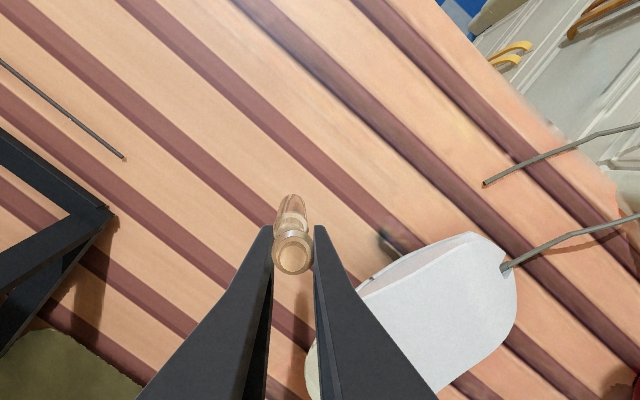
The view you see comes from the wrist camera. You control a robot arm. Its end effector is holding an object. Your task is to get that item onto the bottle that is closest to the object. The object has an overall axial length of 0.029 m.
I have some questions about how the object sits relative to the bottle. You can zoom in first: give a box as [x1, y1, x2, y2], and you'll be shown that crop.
[220, 180, 360, 320]
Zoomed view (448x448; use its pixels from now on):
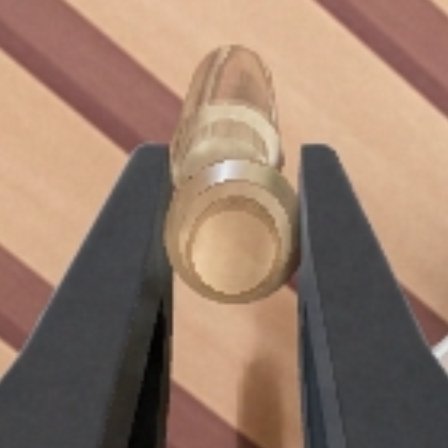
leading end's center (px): (238, 220)
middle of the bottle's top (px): (224, 183)
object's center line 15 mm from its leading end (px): (235, 234)
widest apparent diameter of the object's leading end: 129 px
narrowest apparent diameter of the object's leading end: 126 px
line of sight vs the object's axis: 5 degrees
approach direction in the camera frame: [-0.06, -0.14, 0.99]
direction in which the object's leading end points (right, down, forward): [-0.06, 0.06, 1.00]
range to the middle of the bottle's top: 11.9 cm

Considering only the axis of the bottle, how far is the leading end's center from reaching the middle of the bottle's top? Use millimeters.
Can't tell exactly when looking along the axis: probably 0 to 9 mm. A look from the side would help.
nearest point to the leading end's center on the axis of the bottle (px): (224, 188)
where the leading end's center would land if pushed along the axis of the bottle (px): (238, 215)
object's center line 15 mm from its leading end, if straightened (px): (235, 265)

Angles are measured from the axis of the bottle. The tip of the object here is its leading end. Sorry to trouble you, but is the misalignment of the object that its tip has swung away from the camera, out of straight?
Yes

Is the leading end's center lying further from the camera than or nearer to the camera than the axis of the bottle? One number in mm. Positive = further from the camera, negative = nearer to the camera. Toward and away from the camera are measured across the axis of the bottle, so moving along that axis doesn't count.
3.5

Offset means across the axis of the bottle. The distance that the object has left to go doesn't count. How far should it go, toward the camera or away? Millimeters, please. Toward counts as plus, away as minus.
+3.5 mm

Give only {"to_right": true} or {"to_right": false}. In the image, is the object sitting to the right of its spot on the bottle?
{"to_right": true}

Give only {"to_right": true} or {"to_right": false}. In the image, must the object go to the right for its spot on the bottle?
{"to_right": false}
